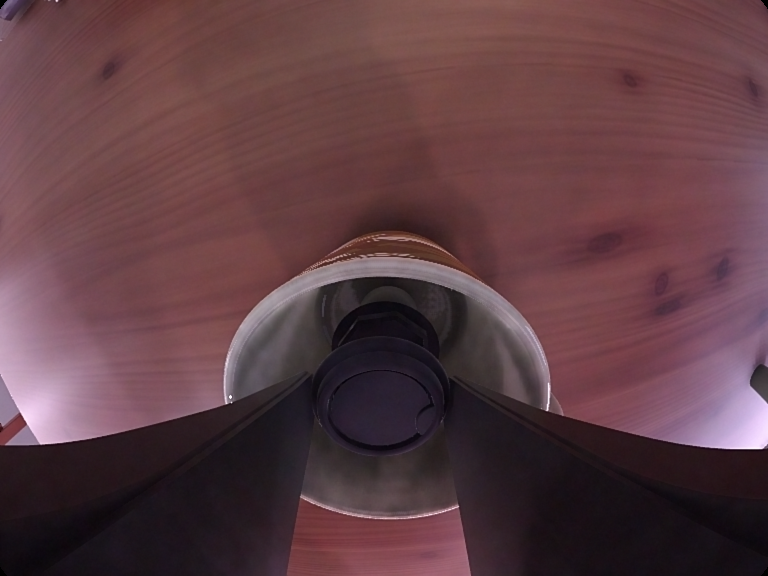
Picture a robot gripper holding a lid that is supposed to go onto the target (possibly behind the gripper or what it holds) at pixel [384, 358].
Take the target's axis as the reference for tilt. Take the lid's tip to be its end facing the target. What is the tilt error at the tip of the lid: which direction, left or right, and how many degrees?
Left, 4°
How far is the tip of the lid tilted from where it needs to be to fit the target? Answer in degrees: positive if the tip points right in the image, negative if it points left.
-4°
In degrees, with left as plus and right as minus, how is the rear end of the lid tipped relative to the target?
-4°
